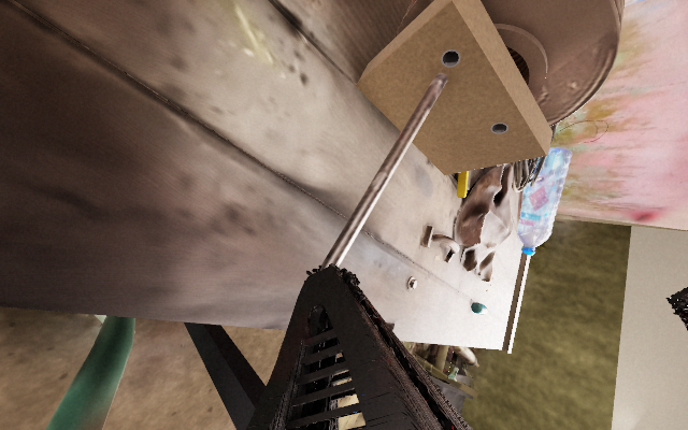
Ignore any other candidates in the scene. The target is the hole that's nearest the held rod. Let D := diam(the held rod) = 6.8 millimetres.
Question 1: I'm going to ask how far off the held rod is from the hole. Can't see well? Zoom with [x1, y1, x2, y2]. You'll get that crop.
[380, 20, 500, 140]
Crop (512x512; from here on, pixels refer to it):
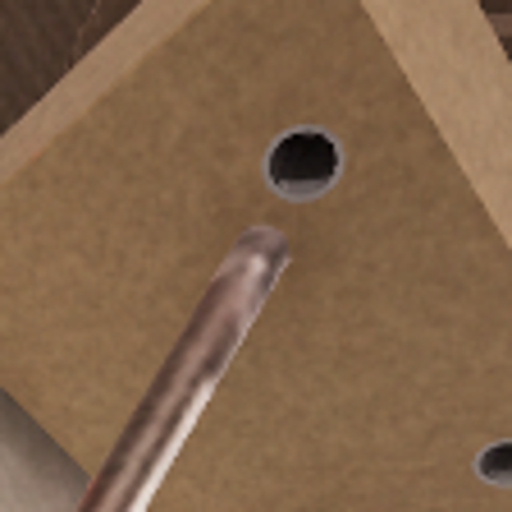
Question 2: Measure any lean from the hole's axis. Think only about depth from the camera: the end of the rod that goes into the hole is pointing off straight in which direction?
Toward the camera
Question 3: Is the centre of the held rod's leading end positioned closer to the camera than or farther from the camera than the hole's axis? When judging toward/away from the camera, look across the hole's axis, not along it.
Closer
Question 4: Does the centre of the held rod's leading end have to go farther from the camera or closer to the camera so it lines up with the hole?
Farther
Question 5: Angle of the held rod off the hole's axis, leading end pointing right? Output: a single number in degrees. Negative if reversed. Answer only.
7
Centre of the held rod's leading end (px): (261, 250)
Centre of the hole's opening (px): (302, 164)
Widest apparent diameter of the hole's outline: 71 px
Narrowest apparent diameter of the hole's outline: 61 px
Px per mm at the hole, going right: 8.0
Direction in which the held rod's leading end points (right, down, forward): [0.51, -0.84, 0.20]
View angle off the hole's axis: 36°
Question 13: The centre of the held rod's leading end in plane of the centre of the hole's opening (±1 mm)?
No
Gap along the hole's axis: 20 mm
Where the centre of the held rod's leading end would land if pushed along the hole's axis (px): (308, 135)
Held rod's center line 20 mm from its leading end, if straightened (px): (210, 376)
